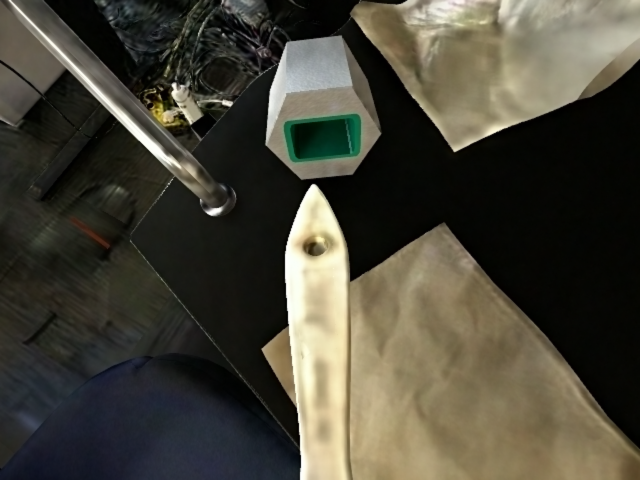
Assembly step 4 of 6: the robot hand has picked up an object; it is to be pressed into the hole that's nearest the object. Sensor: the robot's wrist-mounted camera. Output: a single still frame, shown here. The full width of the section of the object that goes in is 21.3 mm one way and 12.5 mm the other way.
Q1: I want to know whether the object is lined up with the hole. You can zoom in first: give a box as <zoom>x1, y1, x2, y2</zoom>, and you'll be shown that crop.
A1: <zoom>100, 40, 410, 350</zoom>
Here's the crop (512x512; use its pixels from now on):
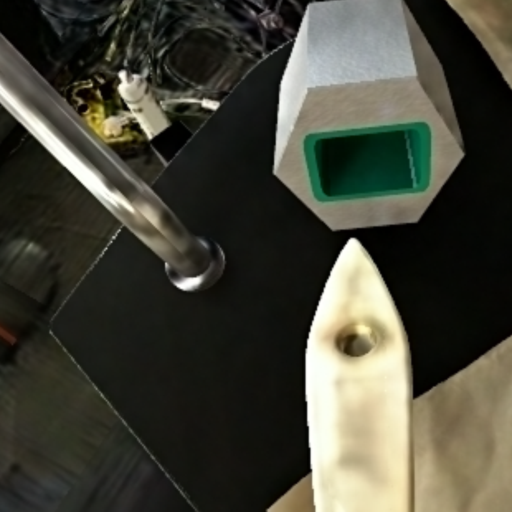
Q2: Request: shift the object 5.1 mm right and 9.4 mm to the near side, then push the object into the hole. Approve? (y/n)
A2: Yes. It's already straight, so go ahead.
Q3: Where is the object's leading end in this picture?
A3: (355, 253)
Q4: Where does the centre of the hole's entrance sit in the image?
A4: (369, 164)
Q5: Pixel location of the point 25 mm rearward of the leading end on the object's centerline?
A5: (359, 338)
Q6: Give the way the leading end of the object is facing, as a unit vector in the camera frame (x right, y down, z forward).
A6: [-0.05, -0.82, 0.57]
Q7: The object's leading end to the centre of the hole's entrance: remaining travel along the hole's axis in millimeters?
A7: 21.6 mm
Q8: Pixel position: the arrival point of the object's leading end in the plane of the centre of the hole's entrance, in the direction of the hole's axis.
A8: (351, 195)
